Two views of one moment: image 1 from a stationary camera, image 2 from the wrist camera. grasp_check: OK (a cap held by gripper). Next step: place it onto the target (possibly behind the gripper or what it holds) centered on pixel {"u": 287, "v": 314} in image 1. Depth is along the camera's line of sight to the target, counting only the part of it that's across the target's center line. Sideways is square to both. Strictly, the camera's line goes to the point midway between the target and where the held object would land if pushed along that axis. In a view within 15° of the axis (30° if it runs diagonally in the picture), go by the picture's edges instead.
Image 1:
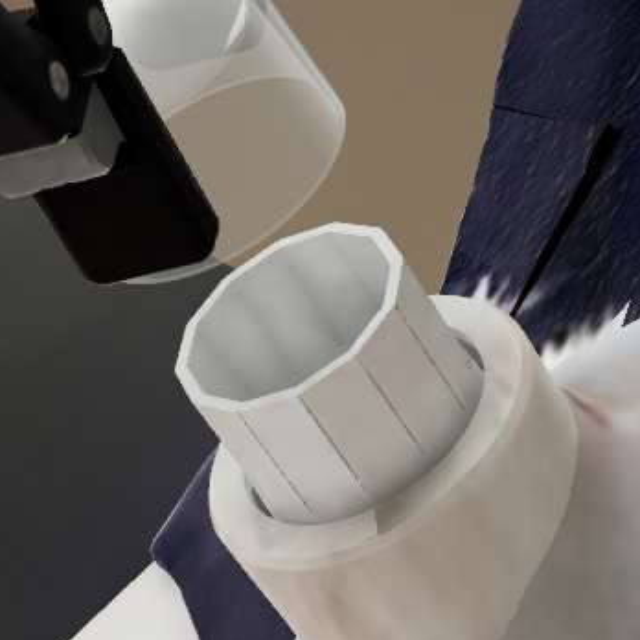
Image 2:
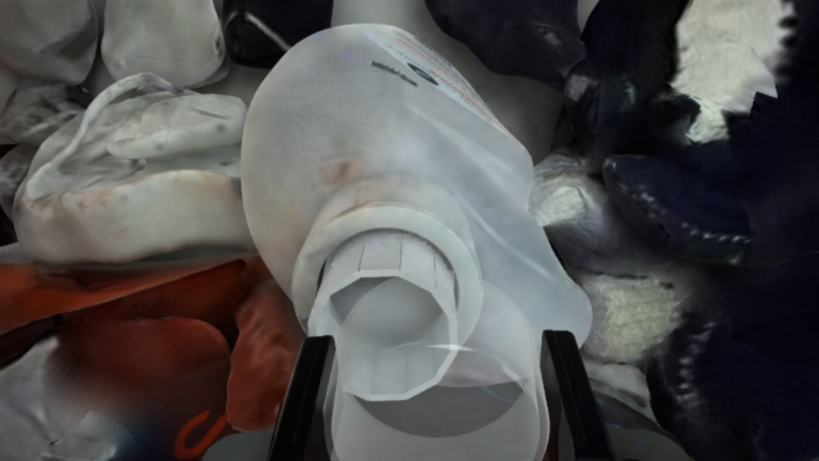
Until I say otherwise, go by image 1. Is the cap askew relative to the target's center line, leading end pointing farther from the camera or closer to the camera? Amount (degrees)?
2 degrees farther
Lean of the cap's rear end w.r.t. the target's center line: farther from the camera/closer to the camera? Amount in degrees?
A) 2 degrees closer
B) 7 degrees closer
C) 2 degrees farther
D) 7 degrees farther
A
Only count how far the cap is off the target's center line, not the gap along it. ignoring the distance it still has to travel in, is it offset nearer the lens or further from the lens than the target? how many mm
further from the lens, 14 mm
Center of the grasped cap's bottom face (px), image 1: [211, 176]
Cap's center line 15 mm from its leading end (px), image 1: [164, 105]
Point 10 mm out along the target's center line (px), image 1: [255, 268]
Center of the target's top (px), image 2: [383, 338]
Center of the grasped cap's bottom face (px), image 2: [435, 360]
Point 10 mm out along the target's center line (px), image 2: [381, 358]
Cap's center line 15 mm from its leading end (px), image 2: [436, 401]
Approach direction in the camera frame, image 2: [0.01, -0.34, 0.94]
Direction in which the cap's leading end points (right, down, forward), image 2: [0.04, -0.38, 0.93]
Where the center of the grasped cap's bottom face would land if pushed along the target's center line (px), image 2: [433, 319]
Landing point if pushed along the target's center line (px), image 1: [272, 265]
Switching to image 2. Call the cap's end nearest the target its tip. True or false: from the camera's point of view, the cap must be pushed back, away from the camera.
True
